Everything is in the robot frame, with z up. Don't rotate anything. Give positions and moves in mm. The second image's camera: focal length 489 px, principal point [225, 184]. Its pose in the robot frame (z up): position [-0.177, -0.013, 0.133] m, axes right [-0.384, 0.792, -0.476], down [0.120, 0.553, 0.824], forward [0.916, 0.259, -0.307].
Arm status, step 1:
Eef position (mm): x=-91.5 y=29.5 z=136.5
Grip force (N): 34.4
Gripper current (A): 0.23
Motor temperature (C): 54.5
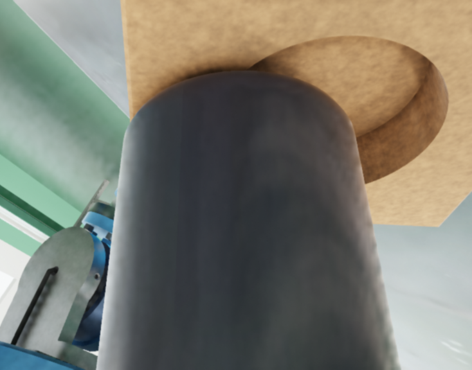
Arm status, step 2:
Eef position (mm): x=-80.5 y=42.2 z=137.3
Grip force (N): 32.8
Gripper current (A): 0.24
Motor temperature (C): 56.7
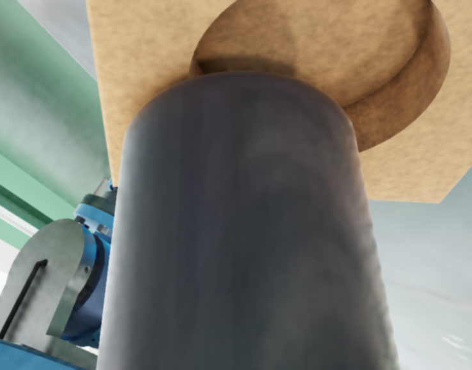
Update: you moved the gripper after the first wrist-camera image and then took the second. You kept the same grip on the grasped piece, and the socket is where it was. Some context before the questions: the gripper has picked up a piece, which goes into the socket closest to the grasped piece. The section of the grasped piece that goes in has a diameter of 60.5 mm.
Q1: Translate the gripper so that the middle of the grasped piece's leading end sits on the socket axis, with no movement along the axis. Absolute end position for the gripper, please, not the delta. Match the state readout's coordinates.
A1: x=-102.1 y=47.3 z=124.5
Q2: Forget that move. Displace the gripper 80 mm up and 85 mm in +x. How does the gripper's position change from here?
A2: x=85.0 y=0.0 z=80.0
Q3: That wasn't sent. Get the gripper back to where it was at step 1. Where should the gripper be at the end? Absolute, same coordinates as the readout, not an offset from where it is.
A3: x=-91.5 y=29.5 z=136.5
